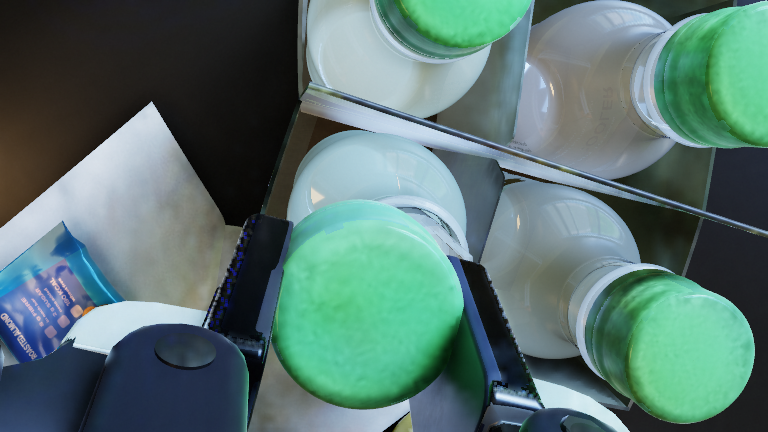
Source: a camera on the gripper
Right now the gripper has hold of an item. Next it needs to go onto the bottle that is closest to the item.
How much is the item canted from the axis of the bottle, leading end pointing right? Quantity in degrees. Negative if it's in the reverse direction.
0
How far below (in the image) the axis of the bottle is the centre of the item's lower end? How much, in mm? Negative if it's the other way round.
-3.3
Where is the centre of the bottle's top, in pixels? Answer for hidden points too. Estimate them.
(417, 283)
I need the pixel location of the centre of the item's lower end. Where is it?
(357, 285)
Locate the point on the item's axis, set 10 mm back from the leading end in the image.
(363, 302)
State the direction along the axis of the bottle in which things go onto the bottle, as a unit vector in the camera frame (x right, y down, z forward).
[-0.11, -0.14, 0.98]
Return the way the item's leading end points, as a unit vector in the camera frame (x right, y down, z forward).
[-0.11, -0.14, 0.98]
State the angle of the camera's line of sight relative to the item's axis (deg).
14
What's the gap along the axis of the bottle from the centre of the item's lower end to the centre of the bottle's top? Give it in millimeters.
13.9 mm
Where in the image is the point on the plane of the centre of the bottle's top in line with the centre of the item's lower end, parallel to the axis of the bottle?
(351, 265)
